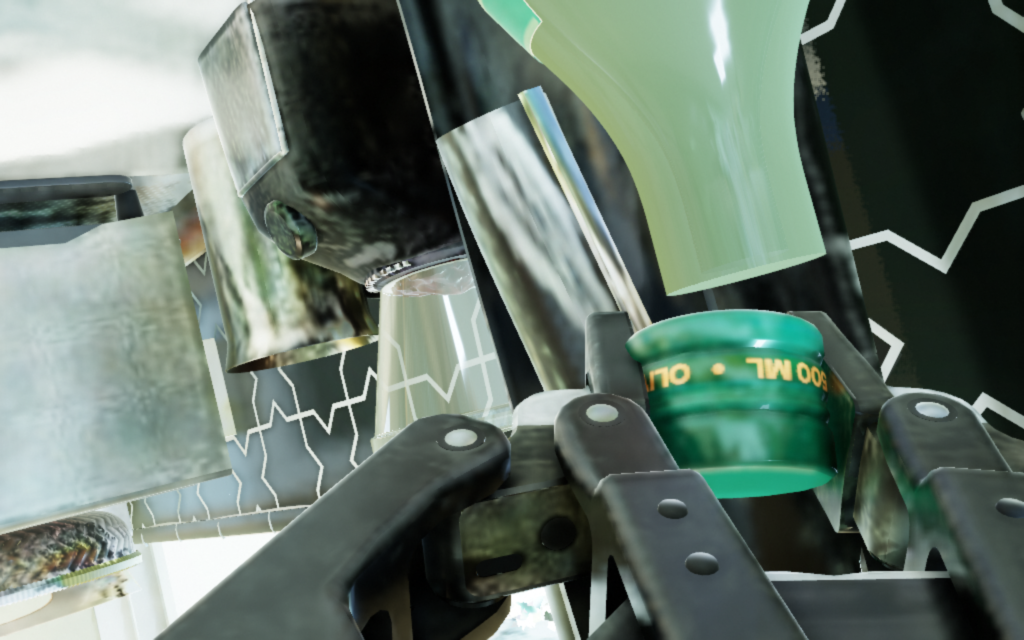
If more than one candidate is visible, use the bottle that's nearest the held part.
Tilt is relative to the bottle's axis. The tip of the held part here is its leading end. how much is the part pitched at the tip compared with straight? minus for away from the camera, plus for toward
-18°

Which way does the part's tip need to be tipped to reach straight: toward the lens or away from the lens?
Toward the lens, by 18°.

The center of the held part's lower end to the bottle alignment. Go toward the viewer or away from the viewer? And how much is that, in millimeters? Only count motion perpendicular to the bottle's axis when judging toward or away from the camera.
Hard to tell from this view: probably between 6.0 mm toward and 6.0 mm away. A closer look or another angle would help.

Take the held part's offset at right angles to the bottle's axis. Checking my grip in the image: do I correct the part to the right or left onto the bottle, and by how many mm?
Right, 6.3 mm

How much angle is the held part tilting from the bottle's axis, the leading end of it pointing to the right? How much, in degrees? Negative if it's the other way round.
9

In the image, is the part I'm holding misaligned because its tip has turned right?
Yes
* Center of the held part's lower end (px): (720, 339)
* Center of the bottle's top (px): (744, 275)
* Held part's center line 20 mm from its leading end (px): (730, 463)
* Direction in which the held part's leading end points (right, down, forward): [-0.01, -0.94, 0.33]
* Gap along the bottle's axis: 8.9 mm
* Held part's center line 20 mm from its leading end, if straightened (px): (752, 461)
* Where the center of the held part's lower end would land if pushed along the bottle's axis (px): (706, 286)
